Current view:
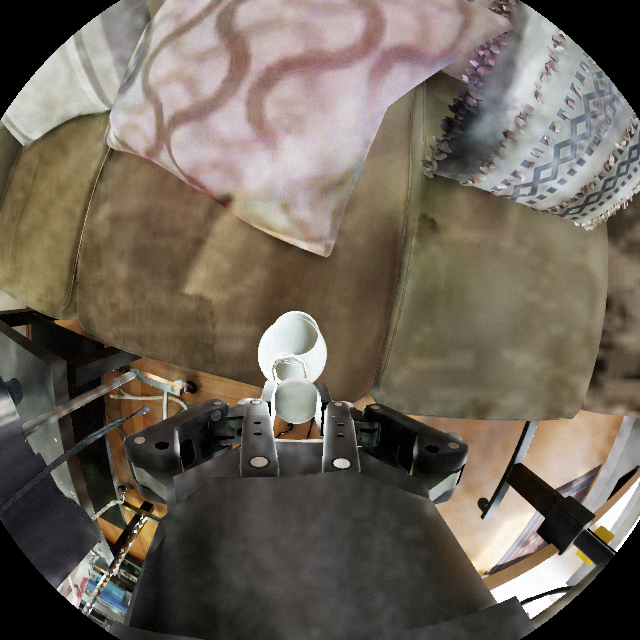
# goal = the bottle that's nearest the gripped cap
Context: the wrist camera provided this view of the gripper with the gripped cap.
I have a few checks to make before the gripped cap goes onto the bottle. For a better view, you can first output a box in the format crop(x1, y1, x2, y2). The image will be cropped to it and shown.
crop(240, 330, 370, 460)
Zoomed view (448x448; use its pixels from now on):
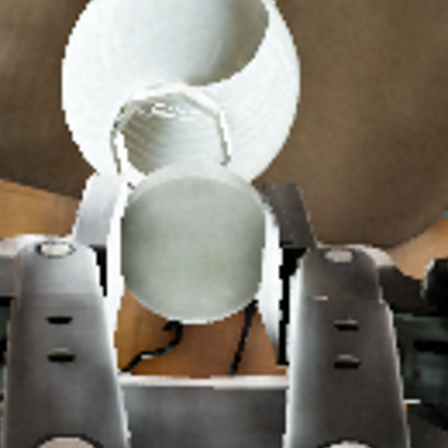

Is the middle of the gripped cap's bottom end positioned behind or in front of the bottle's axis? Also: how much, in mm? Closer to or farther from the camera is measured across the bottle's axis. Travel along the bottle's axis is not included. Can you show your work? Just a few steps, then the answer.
Leading end at (194, 231), bottle at (169, 150)
Gap along the axis ≈ 7.1 mm
Pushed straight on, it lands at (194, 218)
Its miss has a component of 66.4 px away from the viewer
Scale that way ≈ 4.65 px/mm
Offset = 66.4 / 4.65 = 14.3 mm
Final answer: Behind, 14.3 mm

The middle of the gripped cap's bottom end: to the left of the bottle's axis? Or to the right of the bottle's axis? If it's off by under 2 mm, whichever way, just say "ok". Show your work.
Leading end at (194, 231), bottle at (169, 150)
Gap along the axis ≈ 7.1 mm
Pushed straight on, it lands at (194, 218)
Its miss has a component of 30.3 px to the right
Scale that way ≈ 4.99 px/mm
Offset = 30.3 / 4.99 = 6.1 mm
Final answer: Right

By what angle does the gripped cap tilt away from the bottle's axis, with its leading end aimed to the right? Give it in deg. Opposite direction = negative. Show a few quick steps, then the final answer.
Leading end at (194, 231)
10 mm back along its center line: (194, 251)
If it were straight, that would be at (193, 252)
The difference has a component of 0.6 px to the right
At about 5.42 px/mm, that's 0.6 / 5.42 = 0.1 mm
Its back end leans asin(0.1 / 10) = 1° that way, so its leading end points to the left
Final answer: -1

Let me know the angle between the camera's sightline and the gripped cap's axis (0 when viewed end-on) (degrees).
21°

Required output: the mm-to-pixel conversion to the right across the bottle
5.0

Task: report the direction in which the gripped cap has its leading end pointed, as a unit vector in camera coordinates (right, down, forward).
[-0.09, -0.07, 0.99]

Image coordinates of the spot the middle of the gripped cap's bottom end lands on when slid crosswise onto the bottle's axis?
(168, 160)
